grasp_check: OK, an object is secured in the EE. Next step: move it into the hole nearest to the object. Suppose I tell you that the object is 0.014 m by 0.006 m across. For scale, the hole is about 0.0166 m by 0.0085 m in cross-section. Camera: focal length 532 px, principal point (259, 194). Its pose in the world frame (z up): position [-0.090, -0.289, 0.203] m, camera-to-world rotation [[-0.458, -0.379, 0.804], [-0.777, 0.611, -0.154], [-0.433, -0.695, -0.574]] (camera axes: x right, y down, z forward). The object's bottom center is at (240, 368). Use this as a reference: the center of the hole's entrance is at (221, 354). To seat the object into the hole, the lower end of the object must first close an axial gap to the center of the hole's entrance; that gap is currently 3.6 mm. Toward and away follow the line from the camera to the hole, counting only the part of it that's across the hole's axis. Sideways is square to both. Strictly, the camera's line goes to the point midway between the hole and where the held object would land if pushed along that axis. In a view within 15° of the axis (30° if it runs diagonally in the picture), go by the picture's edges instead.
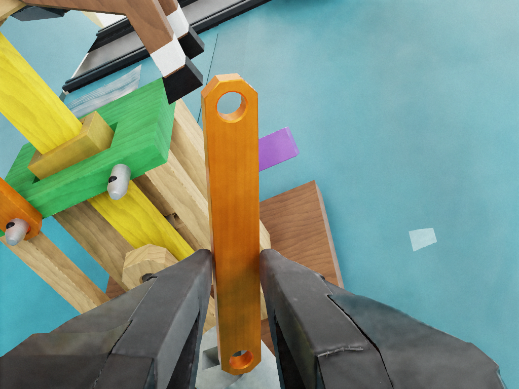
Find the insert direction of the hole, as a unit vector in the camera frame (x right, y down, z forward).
[0.43, 0.69, 0.57]
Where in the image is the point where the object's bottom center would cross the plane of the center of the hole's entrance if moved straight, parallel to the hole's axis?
(244, 373)
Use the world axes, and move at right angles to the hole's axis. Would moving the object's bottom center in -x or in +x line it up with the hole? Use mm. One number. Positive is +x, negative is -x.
14.3
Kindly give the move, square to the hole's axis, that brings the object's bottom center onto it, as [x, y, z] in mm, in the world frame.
[14.3, 3.2, 0.0]
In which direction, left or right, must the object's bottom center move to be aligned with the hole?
Left
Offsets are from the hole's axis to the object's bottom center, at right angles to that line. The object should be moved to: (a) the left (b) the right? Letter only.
a
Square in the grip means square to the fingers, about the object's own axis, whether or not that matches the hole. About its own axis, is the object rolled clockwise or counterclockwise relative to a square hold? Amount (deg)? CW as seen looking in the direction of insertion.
14° counterclockwise
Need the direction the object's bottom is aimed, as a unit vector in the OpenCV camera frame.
[0.01, 0.87, 0.49]
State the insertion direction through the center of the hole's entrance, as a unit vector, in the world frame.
[0.00, 0.00, -1.00]
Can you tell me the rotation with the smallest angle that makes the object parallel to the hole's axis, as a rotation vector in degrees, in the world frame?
[-27, 3, 0]
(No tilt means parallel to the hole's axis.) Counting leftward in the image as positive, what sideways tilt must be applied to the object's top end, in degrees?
26°
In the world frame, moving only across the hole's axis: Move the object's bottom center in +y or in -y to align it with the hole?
+y
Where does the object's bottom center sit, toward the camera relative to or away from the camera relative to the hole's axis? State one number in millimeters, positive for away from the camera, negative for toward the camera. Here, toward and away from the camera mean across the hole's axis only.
-14.6
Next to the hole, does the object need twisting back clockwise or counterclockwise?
clockwise
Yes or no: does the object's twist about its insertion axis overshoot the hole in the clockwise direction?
No
